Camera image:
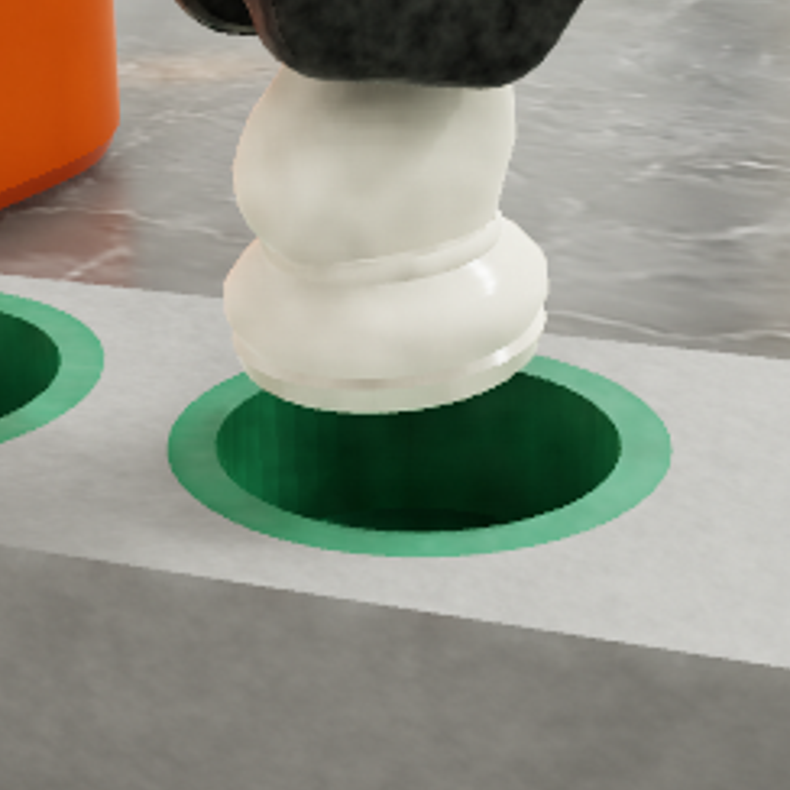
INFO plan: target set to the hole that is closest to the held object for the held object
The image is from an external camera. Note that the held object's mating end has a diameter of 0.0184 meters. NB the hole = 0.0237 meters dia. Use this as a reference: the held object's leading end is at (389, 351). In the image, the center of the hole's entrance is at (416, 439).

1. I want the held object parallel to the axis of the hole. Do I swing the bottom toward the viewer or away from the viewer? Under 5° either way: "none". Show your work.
If it were straight, the held object would be seen about 67° from end-on
It's seen about 66° from end-on
Its top leans 67 - 66 = 1° toward the viewer, so its bottom points away from the viewer
Answer: none
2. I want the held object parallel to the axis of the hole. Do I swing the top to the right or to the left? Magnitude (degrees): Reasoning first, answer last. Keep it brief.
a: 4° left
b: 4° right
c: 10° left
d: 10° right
Bottom at (389, 351)
10 mm back along its center line: (377, 189)
If it were straight, that would be at (389, 187)
The difference has a component of 11.9 px to the left
At about 17.96 px/mm, that's 11.9 / 17.96 = 0.7 mm
Its top leans asin(0.7 / 10) = 4° that way, so its bottom points to the right
Answer: b
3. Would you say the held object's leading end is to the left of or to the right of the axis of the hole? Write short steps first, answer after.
Bottom at (389, 351), hole at (416, 439)
Gap along the axis ≈ 5.6 mm
Pushed straight in, it lands at (389, 439)
Its miss has a component of 26.9 px to the left
Scale that way ≈ 17.07 px/mm
Offset = 26.9 / 17.07 = 1.6 mm
Answer: left
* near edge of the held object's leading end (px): (388, 418)
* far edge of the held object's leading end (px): (390, 292)
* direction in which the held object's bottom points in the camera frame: [0.12, 0.89, 0.45]
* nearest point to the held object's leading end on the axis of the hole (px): (416, 351)
